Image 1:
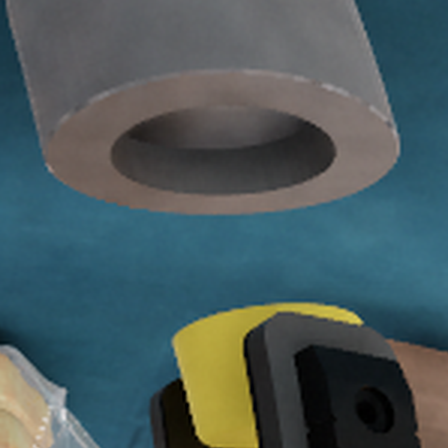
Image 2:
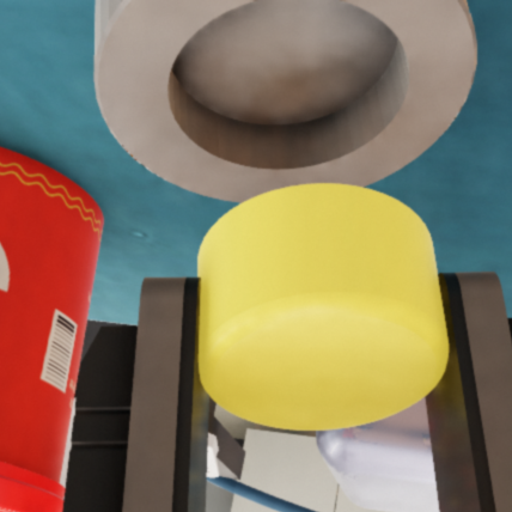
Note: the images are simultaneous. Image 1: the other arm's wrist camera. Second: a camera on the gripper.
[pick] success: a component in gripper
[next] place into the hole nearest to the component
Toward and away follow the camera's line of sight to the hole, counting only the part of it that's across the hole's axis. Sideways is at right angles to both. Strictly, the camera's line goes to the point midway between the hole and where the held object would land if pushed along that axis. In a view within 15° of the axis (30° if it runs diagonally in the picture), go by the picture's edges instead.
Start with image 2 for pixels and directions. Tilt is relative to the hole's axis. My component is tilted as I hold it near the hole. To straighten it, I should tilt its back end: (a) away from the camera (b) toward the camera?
a
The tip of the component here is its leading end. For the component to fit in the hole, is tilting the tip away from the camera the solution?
No
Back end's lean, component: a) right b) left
b
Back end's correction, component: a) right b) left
a
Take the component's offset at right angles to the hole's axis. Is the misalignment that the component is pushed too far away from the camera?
No
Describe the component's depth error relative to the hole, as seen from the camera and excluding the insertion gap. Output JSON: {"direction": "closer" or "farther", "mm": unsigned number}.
{"direction": "closer", "mm": 1.5}
